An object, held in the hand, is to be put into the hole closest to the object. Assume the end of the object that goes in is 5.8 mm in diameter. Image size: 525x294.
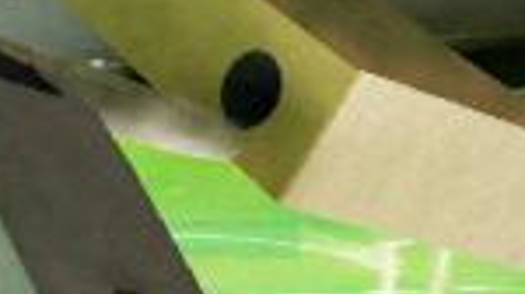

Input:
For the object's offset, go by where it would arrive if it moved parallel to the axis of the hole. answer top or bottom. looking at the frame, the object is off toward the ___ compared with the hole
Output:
bottom
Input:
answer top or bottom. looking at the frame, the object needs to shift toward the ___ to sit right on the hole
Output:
top
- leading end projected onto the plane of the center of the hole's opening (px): (247, 146)
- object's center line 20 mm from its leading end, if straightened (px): (98, 102)
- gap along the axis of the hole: 1.6 mm
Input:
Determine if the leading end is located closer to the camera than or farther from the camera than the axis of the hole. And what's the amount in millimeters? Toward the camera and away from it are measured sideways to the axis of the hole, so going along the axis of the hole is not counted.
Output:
closer, 1.9 mm
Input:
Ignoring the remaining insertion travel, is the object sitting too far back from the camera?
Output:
No.
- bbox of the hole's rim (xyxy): [223, 53, 279, 125]
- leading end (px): (237, 143)
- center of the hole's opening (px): (250, 89)
